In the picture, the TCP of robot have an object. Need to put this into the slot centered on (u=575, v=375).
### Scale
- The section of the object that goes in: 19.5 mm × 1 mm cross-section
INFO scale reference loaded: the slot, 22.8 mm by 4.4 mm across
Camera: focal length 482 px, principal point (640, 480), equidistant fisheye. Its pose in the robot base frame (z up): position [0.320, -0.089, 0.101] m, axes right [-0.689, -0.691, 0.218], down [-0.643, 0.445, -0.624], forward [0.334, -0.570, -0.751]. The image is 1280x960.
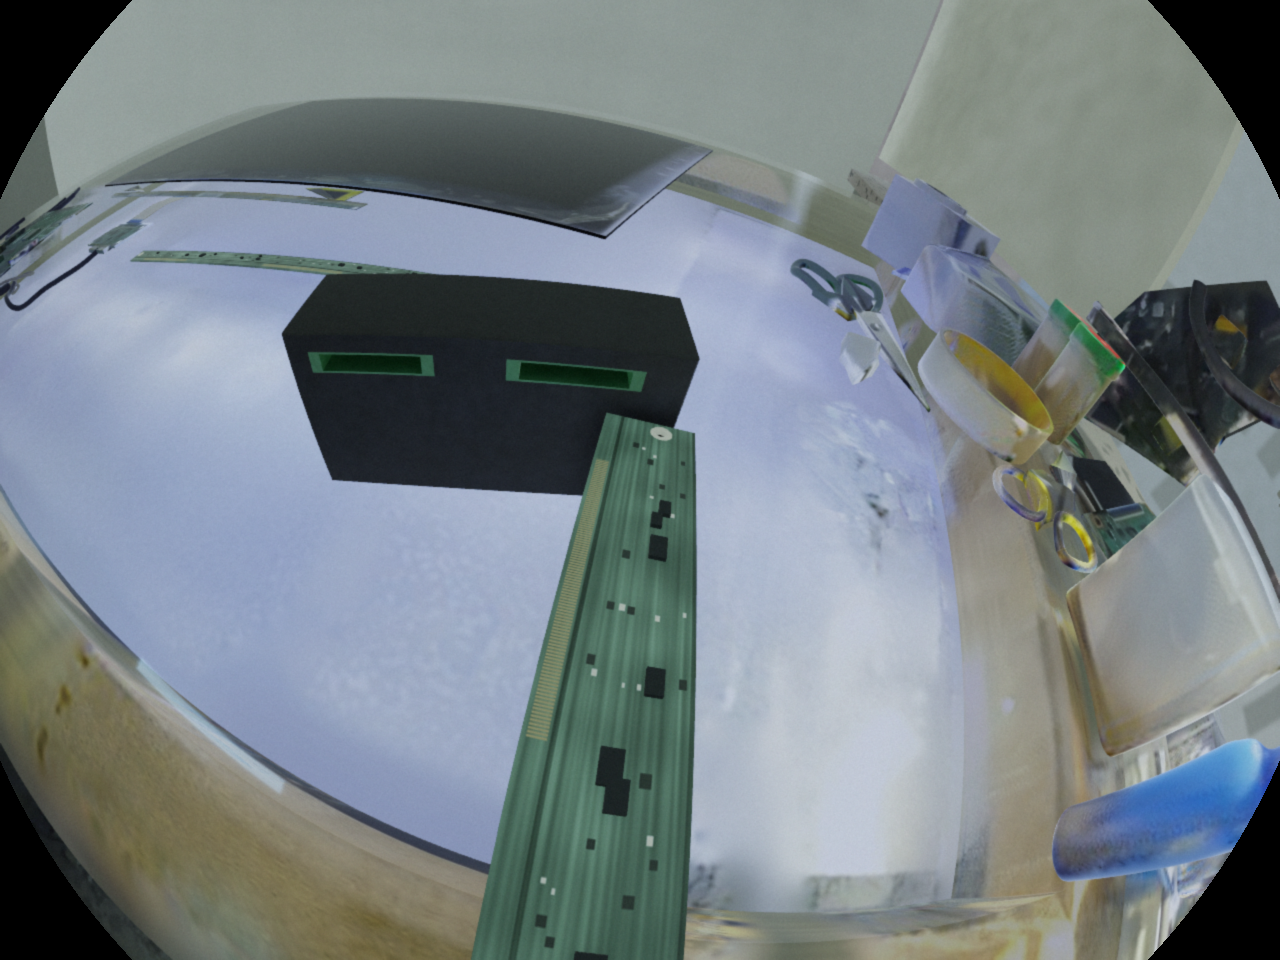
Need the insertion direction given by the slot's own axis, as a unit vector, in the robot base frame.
[0.77, -0.63, 0.00]
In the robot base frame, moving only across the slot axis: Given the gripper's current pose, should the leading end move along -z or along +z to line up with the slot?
+z
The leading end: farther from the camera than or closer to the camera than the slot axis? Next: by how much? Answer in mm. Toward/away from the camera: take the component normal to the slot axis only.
12.3 mm farther
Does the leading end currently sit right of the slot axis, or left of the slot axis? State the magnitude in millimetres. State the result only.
14.5 mm right
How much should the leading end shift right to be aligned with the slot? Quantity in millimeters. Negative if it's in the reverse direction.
-14.5
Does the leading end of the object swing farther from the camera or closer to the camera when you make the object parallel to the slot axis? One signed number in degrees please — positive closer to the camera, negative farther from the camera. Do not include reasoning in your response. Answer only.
15
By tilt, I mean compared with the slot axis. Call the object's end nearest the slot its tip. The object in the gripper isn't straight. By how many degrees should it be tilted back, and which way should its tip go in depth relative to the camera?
15°, tip toward the camera
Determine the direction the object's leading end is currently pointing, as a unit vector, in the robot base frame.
[0.59, -0.78, -0.21]
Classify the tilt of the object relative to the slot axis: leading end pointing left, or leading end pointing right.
right
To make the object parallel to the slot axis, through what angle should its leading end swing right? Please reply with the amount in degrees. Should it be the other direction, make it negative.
-10
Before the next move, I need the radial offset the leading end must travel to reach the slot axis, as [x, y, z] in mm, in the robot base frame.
[10.8, 13.2, 8.4]
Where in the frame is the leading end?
(650, 424)
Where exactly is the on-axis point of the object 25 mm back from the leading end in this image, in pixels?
(640, 498)
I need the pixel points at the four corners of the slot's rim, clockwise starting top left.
(519, 362), (633, 372), (629, 388), (518, 379)
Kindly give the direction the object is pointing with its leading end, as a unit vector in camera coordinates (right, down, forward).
[0.08, -0.60, 0.80]
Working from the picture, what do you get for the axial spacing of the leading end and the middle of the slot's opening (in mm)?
3.6
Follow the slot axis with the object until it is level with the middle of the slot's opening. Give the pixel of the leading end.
(648, 413)
